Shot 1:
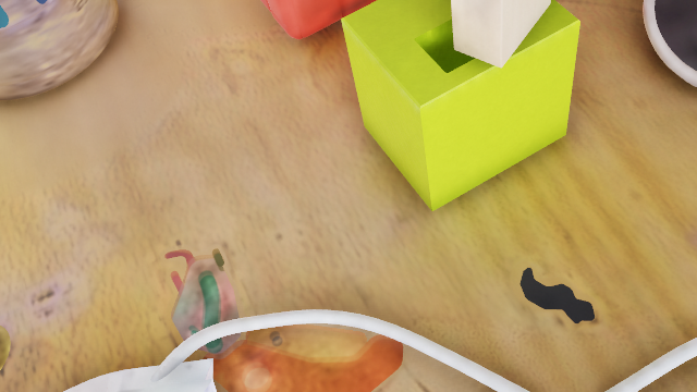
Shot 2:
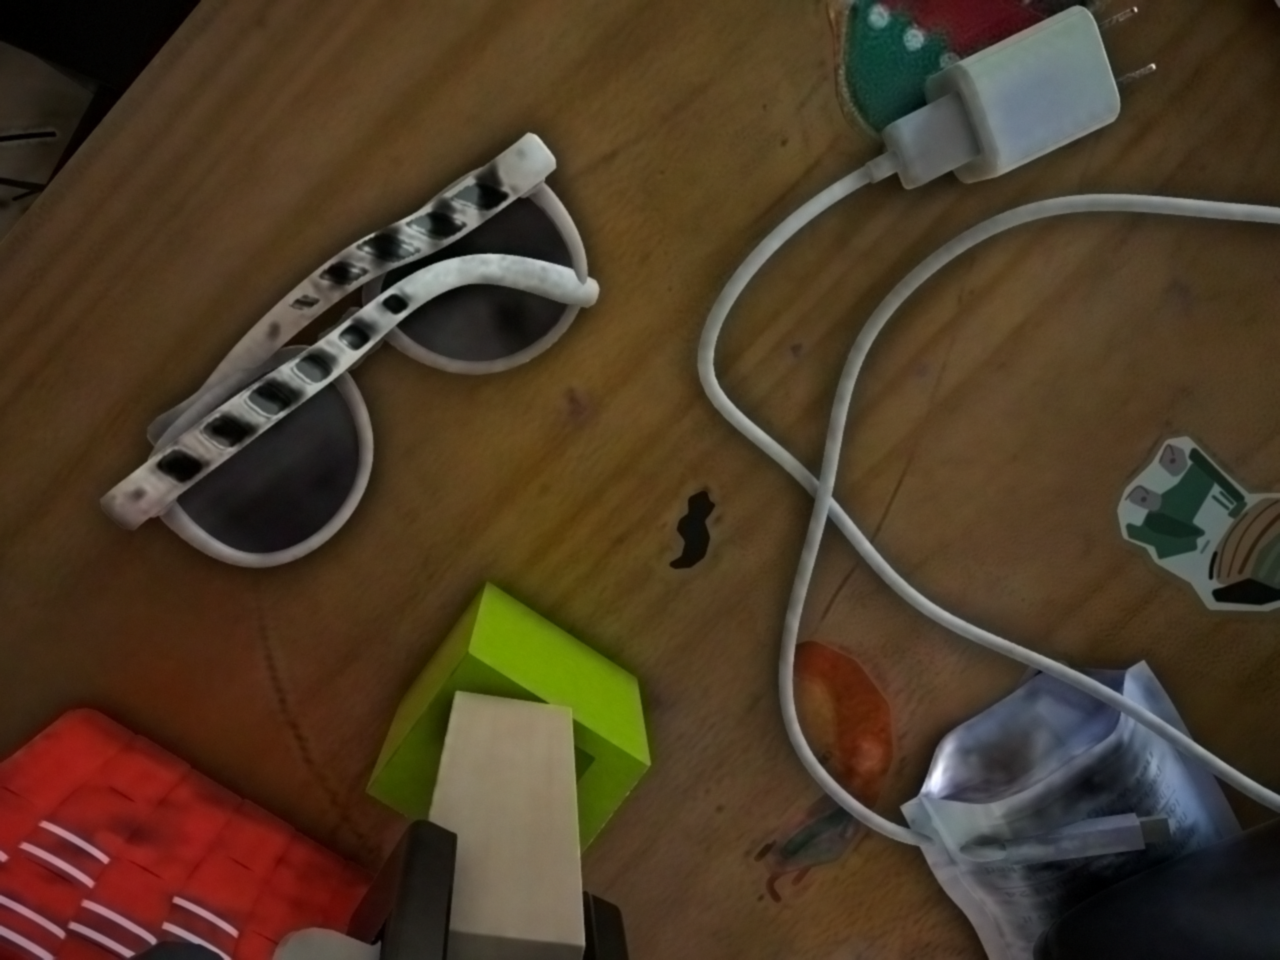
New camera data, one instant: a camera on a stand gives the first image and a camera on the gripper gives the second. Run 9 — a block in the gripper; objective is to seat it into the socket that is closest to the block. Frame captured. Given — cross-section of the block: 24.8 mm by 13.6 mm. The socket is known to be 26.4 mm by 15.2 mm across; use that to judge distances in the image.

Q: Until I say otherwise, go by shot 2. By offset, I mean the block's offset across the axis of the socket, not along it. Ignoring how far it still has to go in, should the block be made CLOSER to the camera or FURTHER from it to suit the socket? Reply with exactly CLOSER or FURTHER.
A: FURTHER

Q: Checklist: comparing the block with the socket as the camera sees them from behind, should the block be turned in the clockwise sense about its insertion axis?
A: Yes

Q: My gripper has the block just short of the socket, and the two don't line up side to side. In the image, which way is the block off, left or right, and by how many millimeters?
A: Left, 4.2 mm

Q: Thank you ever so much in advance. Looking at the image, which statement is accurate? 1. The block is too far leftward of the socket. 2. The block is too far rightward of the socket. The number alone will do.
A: 1
